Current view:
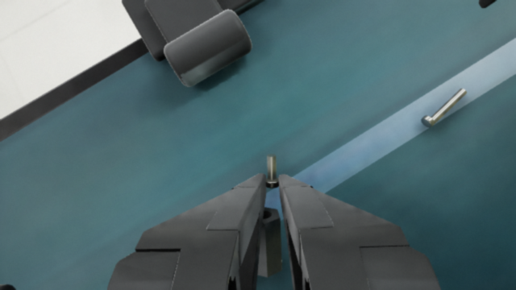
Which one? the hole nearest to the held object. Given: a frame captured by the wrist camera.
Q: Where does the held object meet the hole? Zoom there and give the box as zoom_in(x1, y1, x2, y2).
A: zoom_in(230, 150, 330, 250)
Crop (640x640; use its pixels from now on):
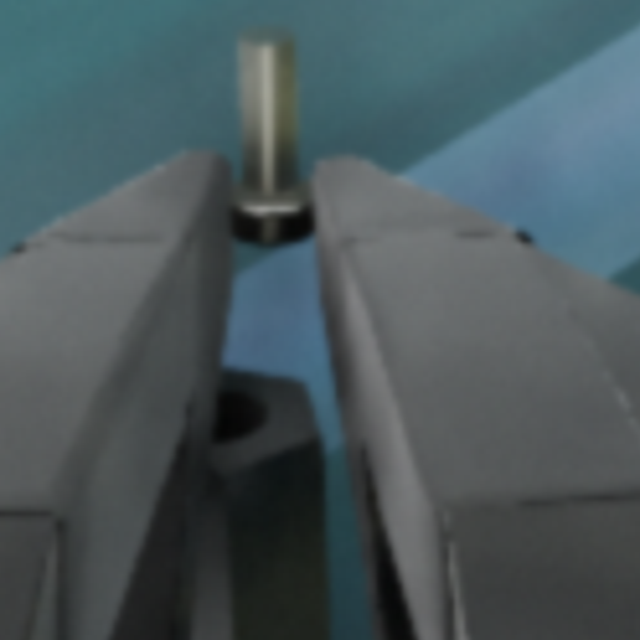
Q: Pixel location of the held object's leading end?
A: [273, 229]
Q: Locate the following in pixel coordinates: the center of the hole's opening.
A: [213, 416]
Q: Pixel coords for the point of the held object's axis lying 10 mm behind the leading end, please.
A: [270, 97]
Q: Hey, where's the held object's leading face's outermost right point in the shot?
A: [321, 227]
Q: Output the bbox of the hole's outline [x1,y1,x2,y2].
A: [158, 390, 268, 443]
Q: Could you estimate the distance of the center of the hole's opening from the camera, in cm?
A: 16.4 cm
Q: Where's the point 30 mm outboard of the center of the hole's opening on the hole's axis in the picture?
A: [193, 3]
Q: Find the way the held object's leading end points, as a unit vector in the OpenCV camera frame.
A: [0.04, 0.95, 0.30]
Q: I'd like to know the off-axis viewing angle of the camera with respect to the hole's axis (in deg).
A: 61.9°
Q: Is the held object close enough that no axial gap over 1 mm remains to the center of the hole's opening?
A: no
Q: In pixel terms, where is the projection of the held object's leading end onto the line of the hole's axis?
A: [206, 280]
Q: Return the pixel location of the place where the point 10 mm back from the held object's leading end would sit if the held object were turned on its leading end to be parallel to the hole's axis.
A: [268, 97]
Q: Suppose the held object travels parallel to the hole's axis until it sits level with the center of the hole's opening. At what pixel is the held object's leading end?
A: [278, 359]
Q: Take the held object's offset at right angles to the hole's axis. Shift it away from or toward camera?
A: Toward
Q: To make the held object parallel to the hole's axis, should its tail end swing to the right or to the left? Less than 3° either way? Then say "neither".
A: neither
